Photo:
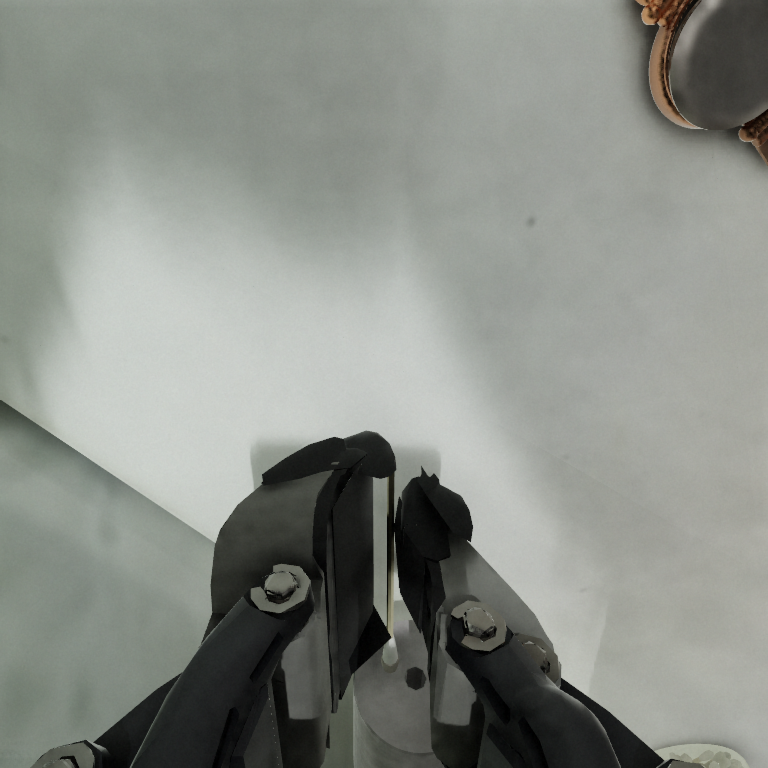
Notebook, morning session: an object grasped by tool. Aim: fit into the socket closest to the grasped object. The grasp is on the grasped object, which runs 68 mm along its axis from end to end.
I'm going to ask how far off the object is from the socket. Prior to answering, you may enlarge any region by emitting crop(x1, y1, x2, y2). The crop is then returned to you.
crop(310, 590, 430, 710)
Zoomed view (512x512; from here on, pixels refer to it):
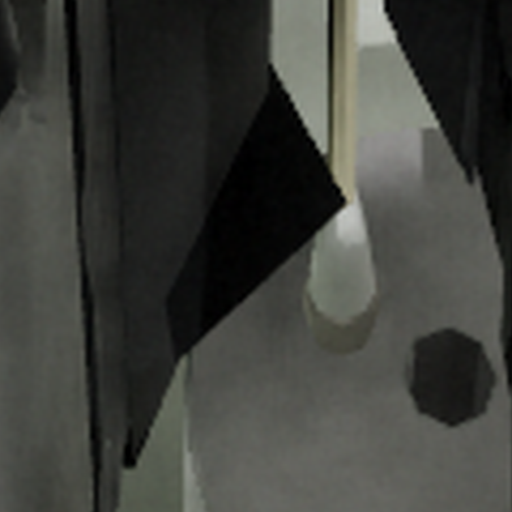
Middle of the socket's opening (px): [450, 376]
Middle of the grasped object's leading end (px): [341, 343]
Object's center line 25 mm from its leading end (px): [343, 53]
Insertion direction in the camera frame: [-0.03, 0.88, 0.47]
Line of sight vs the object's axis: 42 deg
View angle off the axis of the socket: 28 deg
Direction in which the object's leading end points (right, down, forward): [0.00, 0.97, 0.24]
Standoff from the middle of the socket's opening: 4.9 mm
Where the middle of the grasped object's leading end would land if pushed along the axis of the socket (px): [338, 380]
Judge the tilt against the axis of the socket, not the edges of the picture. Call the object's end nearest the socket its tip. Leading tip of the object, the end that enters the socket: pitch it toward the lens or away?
Away
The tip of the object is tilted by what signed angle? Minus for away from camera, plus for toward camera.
+14°
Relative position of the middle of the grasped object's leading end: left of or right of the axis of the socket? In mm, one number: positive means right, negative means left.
-8.2
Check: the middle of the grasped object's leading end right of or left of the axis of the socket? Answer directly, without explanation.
Left
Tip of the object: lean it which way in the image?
Left
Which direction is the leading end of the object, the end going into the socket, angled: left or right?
right
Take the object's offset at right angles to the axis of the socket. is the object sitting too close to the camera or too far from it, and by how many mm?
too close to the camera, 1.6 mm
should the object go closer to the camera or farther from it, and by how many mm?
farther from the camera, 1.6 mm
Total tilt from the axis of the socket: 14 deg
